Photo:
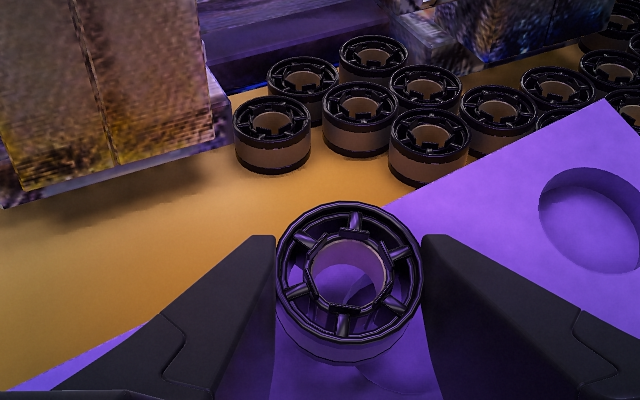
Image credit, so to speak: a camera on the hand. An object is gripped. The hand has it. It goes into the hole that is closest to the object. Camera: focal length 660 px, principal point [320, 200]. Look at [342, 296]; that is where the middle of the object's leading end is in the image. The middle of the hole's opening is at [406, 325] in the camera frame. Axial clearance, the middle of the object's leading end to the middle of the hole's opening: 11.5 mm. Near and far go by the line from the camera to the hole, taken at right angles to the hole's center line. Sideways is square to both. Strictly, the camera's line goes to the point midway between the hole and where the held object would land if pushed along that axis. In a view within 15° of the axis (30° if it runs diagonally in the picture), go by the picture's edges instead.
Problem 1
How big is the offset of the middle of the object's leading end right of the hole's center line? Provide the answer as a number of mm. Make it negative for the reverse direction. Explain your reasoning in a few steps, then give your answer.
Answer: Leading end at [342, 296], hole at [406, 325]
Gap along the axis ≈ 11.5 mm
Pushed straight in, it lands at [337, 317]
Its miss has a component of 67.0 px left
Scale that way ≈ 5.06 px/mm
Offset = 67.0 / 5.06 = 13.2 mm
=> -13.2
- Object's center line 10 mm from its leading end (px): [347, 277]
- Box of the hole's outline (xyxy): [339, 263, 473, 394]
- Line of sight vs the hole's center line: 21°
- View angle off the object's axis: 20°
